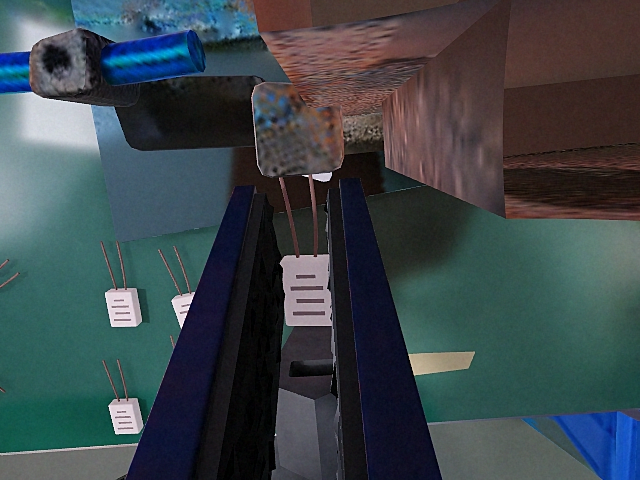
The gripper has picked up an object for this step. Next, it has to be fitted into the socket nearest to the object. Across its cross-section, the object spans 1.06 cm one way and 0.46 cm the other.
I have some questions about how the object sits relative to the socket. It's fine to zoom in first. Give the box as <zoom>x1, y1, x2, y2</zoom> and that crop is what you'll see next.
<zoom>180, 100, 510, 430</zoom>
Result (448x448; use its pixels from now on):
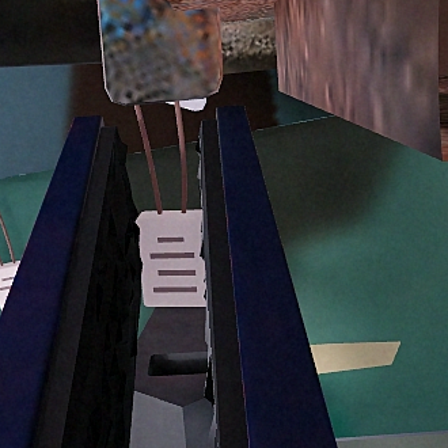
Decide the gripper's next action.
Roll the object 6° anticlockwise, as seen from its back end. Move the object 2.1 mm further from the camera. Then guide it straight in.
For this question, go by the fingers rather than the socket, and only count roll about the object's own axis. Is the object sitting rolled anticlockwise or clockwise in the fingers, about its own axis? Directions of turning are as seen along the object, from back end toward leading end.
Clockwise
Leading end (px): (179, 301)
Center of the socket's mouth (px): (185, 363)
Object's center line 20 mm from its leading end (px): (168, 179)
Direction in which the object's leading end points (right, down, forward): [0.07, 0.96, 0.26]
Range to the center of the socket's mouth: 9.2 cm
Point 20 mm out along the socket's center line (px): (175, 252)
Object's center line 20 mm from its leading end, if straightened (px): (167, 179)
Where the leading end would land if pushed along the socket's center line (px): (185, 370)
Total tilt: 0°
